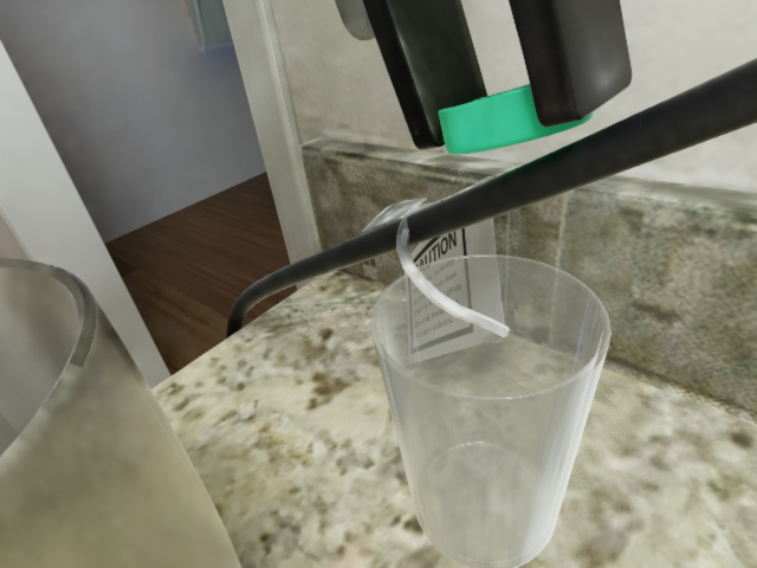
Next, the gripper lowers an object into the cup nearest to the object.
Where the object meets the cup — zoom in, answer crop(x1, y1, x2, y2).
crop(290, 0, 750, 460)
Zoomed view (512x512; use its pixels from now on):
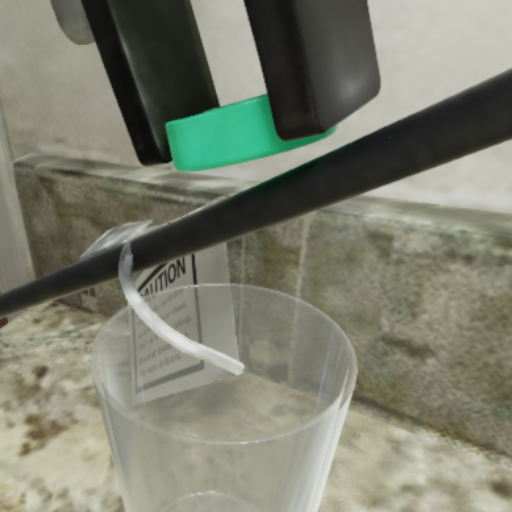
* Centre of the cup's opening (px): [216, 347]
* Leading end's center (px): [253, 151]
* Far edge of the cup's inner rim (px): [220, 284]
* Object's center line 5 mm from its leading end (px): [248, 124]
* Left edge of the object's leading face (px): [175, 171]
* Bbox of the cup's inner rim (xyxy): [97, 284, 347, 437]
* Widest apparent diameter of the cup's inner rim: 251 px
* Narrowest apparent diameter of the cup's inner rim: 153 px
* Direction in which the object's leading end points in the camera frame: [0.26, 0.91, 0.32]
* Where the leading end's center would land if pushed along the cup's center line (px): [245, 305]
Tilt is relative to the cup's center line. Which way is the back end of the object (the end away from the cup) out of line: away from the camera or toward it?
Away from the camera
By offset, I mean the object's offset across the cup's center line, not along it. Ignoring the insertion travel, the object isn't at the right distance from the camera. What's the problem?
It's too far from the camera.
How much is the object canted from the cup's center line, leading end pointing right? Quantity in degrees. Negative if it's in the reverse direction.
11
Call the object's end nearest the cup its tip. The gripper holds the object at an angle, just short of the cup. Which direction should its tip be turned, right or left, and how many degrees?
Left, 11 degrees
